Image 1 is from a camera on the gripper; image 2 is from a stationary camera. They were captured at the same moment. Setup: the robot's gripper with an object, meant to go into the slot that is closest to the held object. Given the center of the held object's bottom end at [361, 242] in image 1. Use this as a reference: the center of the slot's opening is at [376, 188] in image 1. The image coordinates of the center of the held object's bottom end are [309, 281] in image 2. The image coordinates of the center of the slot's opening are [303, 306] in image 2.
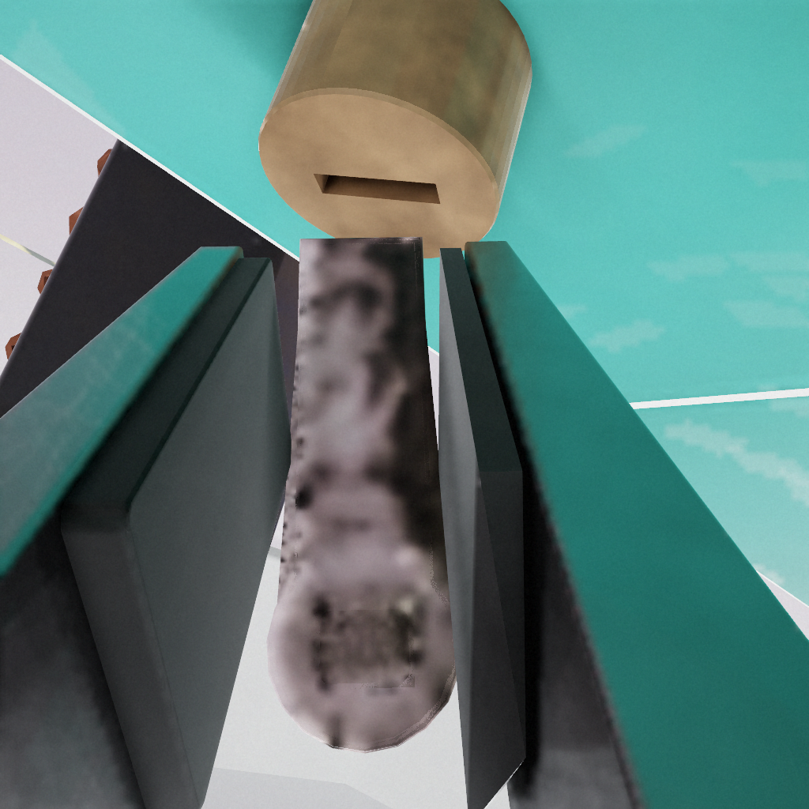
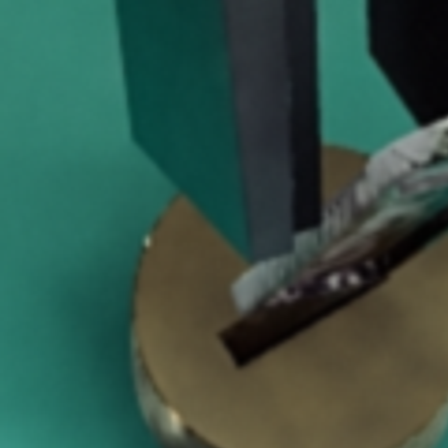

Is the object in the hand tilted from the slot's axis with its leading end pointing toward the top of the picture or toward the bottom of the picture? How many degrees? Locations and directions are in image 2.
Down, 1.3°
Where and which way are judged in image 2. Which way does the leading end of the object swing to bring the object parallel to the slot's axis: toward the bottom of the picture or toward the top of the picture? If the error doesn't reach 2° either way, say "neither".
neither
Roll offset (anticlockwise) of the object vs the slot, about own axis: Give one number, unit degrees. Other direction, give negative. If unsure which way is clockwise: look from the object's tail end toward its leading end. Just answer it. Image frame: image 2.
-12.8
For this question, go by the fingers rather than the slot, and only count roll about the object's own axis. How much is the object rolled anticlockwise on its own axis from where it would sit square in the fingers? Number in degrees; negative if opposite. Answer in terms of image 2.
-1.0
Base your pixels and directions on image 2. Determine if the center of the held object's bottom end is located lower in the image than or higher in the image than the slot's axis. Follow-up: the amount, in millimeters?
Higher, 0.4 mm
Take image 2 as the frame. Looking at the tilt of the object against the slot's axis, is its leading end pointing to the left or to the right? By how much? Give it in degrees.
Left, 16.5°
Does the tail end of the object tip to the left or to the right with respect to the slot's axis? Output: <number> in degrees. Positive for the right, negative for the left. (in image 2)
16.5
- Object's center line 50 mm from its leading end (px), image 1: [364, 686]
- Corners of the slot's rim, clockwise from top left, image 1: [313, 173], [435, 183], [440, 204], [322, 193]
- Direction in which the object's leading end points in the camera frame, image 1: [-0.02, -0.96, 0.27]
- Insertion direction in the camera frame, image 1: [0.26, -0.91, 0.33]
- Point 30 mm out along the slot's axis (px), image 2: [313, 226]
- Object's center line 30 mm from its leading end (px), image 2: [421, 194]
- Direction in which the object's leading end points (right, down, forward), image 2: [-0.32, 0.18, 0.93]
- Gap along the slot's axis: 8.1 mm
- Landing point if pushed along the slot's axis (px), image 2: [306, 302]
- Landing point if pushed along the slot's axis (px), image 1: [379, 188]
